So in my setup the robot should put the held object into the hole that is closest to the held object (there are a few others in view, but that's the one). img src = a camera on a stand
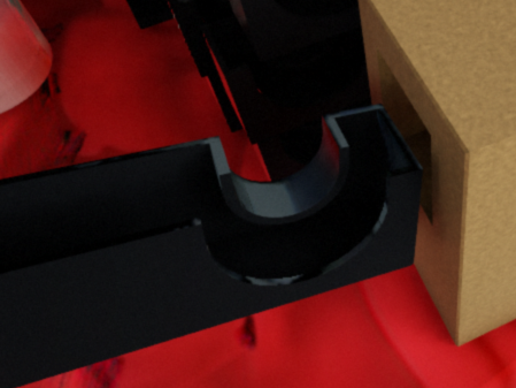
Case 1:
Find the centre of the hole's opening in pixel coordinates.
[405, 140]
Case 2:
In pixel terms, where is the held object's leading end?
[397, 185]
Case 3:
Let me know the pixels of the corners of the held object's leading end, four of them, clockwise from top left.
[381, 103], [423, 169], [413, 264], [377, 198]
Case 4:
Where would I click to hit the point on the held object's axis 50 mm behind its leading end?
[156, 247]
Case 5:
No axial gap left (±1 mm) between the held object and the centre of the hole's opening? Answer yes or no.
No
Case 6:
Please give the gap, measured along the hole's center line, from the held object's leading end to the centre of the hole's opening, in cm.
0.65 cm
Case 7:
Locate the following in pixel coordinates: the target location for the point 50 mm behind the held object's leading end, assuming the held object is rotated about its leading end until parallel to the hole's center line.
[169, 276]
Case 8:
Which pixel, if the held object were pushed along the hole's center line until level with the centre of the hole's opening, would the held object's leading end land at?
[424, 174]
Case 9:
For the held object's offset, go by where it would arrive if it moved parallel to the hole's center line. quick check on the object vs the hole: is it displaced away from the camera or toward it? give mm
toward the camera, 5.0 mm
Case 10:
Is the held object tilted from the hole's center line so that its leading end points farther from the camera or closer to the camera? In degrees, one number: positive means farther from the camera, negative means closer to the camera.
+7
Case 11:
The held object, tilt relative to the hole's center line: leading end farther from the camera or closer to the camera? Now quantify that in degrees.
Farther, 7 deg
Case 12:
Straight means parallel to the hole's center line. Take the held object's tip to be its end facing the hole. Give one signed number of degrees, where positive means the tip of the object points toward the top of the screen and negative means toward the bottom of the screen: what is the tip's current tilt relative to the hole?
-7
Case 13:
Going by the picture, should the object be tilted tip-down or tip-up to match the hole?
tip-up
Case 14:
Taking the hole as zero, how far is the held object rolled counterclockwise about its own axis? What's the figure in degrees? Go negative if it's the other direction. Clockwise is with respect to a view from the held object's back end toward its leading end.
+8
